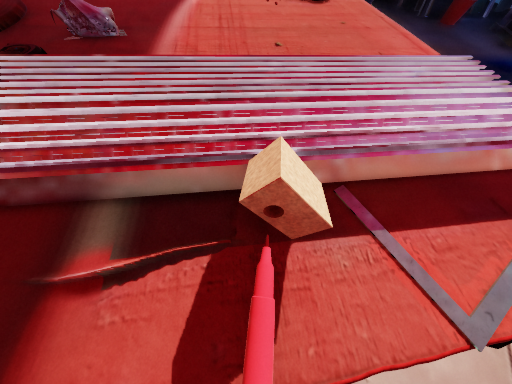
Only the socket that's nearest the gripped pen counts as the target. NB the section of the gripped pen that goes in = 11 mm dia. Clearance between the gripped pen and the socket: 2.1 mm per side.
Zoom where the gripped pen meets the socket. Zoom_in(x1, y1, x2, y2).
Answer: zoom_in(190, 180, 340, 330)
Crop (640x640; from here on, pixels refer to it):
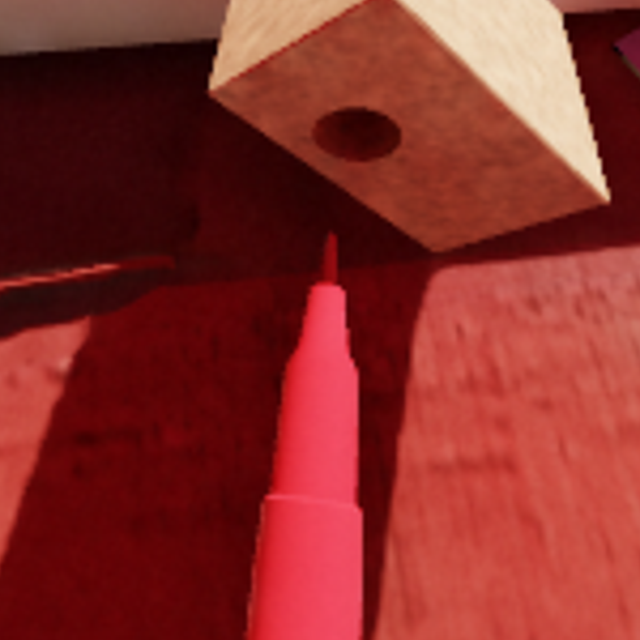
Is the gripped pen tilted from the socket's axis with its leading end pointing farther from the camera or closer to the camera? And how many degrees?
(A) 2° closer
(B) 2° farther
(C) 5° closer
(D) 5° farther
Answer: C
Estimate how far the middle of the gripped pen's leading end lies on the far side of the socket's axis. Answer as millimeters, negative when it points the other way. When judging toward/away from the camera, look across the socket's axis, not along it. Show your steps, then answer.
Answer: Leading end at [331, 232], socket at [356, 136]
Gap along the axis ≈ 22.3 mm
Pushed straight in, it lands at [339, 107]
Its miss has a component of 27.3 px closer to the camera
Scale that way ≈ 3.69 px/mm
Offset = 27.3 / 3.69 = 7.4 mm
Final answer: -7.4
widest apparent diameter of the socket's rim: 90 px
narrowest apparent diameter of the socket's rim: 54 px
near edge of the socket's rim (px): [358, 107]
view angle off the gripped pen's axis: 67°
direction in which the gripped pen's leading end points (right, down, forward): [0.11, -0.78, 0.62]
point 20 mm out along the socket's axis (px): [352, 244]
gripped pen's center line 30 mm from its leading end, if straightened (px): [314, 486]
